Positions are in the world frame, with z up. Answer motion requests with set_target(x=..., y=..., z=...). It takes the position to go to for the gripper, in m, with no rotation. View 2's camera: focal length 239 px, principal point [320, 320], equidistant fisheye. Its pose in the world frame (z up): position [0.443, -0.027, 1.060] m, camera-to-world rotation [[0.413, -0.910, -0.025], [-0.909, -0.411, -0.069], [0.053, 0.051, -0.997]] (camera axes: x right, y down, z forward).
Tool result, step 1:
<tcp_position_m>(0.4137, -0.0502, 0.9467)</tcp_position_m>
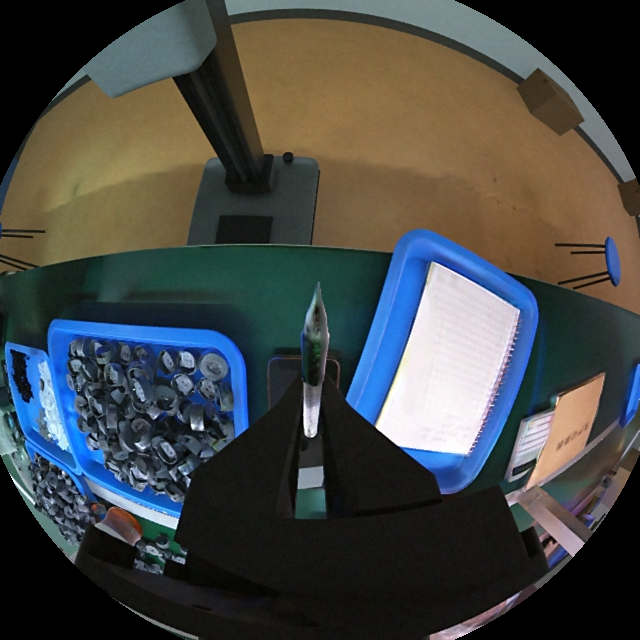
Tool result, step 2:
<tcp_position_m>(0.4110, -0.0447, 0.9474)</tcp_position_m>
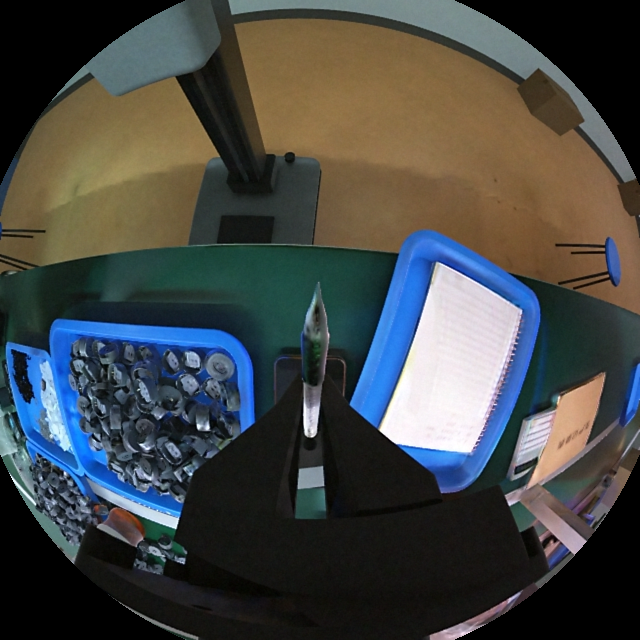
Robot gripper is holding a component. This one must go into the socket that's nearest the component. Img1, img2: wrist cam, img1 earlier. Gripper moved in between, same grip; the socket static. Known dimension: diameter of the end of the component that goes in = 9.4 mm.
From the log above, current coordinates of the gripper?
(0.4110, -0.0447, 0.9474)

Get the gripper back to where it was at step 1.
set_target(x=0.4137, y=-0.0502, z=0.9467)
